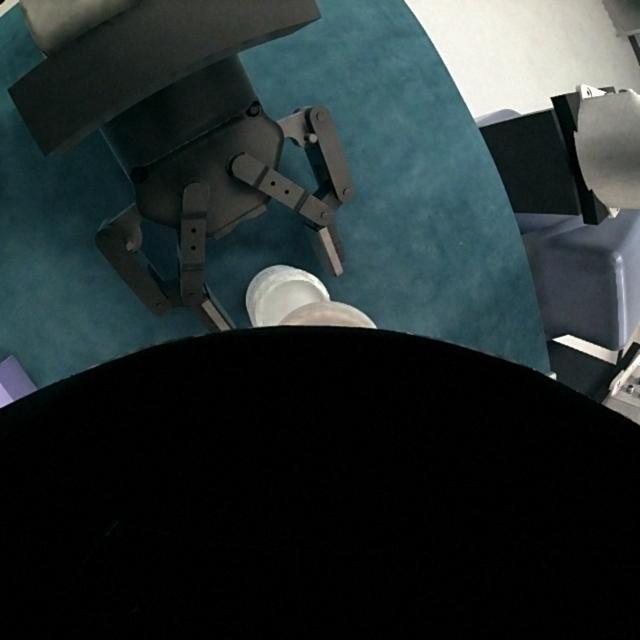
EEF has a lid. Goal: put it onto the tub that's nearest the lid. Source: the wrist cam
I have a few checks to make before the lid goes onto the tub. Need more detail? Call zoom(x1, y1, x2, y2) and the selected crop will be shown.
zoom(240, 250, 470, 480)
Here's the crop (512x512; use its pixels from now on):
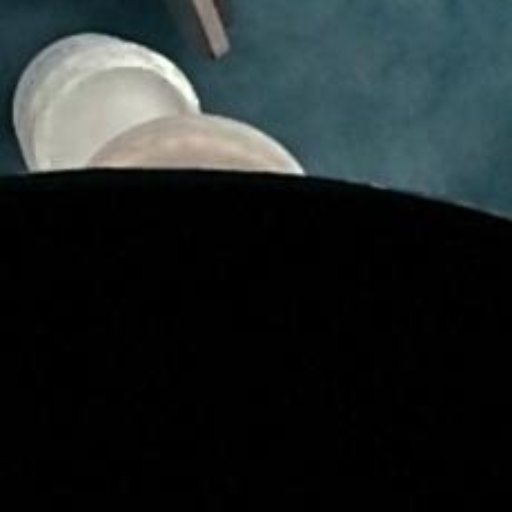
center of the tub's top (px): [123, 144]
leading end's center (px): [192, 238]
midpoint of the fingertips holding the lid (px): [192, 257]
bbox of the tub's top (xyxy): [38, 58, 204, 225]
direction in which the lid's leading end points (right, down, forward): [0.02, -0.32, 0.95]
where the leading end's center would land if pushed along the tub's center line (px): [143, 185]
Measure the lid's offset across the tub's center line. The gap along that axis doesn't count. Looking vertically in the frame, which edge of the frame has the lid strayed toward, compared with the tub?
The bottom edge
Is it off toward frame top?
No
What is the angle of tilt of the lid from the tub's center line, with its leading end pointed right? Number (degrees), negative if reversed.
18.6
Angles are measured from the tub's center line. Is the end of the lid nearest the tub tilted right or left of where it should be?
right
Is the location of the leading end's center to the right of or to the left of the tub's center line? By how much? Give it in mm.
4.9 mm right
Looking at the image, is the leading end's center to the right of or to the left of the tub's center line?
right
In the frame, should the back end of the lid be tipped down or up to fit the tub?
up
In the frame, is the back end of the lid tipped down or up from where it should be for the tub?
down
